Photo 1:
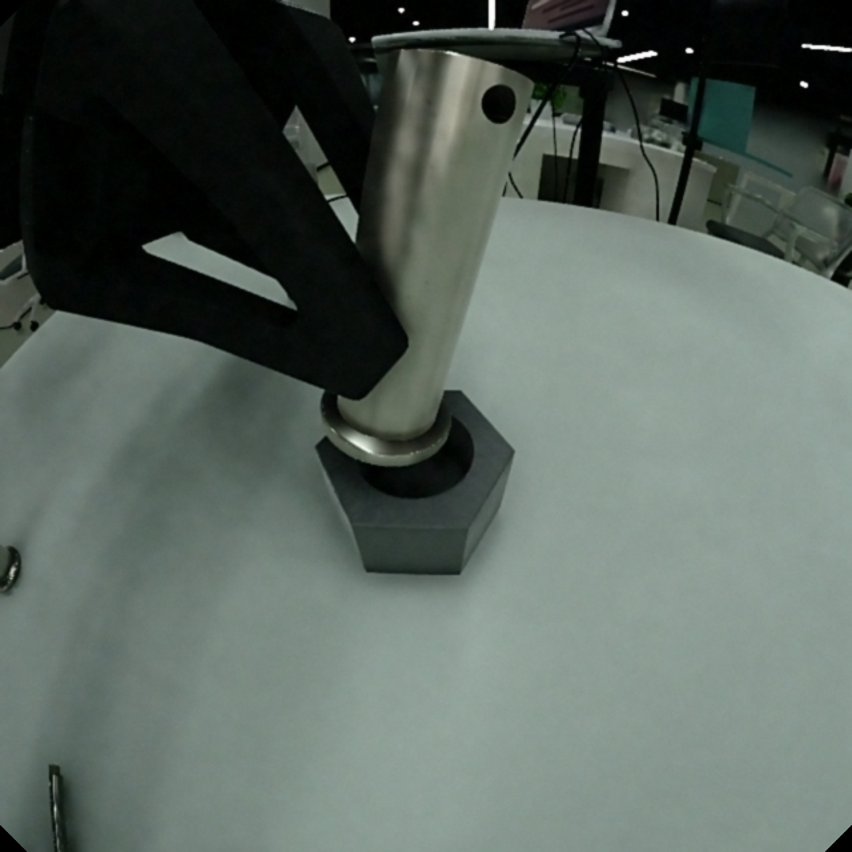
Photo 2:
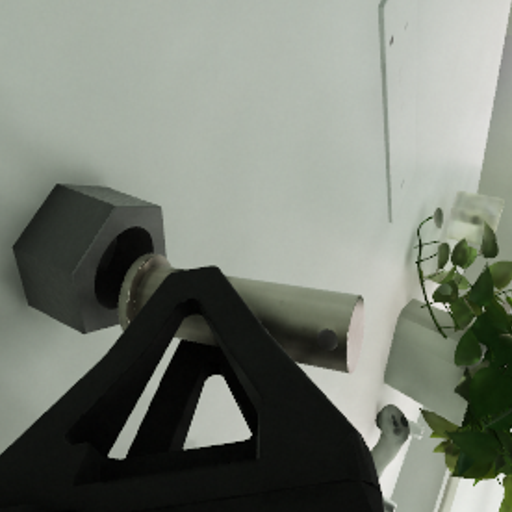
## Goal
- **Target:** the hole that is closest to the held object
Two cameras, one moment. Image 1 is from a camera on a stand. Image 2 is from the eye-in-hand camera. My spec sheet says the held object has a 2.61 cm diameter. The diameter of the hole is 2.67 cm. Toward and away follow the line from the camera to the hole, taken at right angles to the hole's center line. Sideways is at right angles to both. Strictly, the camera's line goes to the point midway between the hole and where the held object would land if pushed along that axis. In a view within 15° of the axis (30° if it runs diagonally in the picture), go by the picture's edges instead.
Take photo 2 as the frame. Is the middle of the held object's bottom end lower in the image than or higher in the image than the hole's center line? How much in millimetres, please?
5.6 mm lower
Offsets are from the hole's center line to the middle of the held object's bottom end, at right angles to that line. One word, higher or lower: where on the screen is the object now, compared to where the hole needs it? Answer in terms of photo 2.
lower
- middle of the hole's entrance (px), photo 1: (413, 447)
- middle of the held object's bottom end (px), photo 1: (384, 417)
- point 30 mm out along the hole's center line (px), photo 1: (410, 332)
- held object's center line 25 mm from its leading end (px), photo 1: (406, 306)
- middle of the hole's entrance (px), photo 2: (125, 267)
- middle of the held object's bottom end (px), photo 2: (144, 296)
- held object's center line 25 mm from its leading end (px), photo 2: (218, 309)
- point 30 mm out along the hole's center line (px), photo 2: (206, 302)
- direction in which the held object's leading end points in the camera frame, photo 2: [-0.91, -0.07, 0.41]
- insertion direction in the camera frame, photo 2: [-0.85, -0.27, 0.45]
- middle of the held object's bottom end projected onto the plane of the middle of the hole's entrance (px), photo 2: (117, 284)
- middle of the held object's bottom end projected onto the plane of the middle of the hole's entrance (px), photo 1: (388, 450)
